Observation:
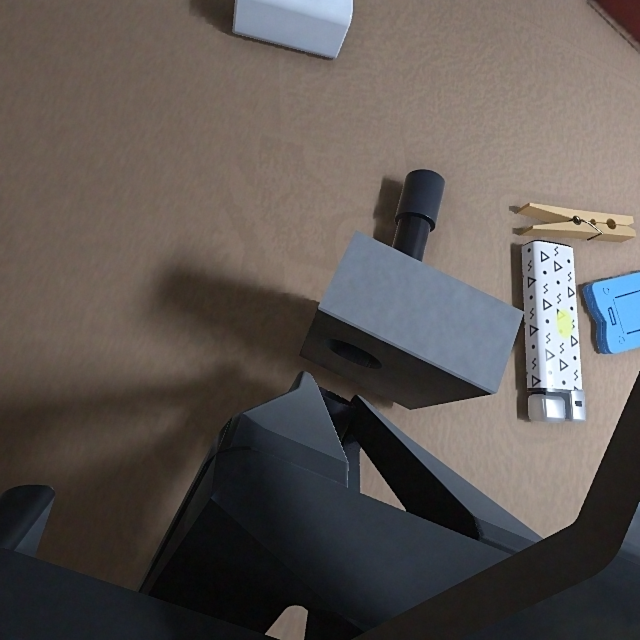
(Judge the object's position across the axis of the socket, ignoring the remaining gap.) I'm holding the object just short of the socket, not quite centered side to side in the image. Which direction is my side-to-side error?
Leftward.

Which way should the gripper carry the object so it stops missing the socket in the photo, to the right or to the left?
It should carry it to the right.

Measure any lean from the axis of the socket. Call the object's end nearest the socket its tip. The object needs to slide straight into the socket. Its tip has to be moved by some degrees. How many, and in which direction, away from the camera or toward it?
16 degrees, away from the camera.

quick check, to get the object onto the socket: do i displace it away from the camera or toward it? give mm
toward the camera, 9.9 mm

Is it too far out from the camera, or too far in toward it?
Too far out from the camera, 9.9 mm.

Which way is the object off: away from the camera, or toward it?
away
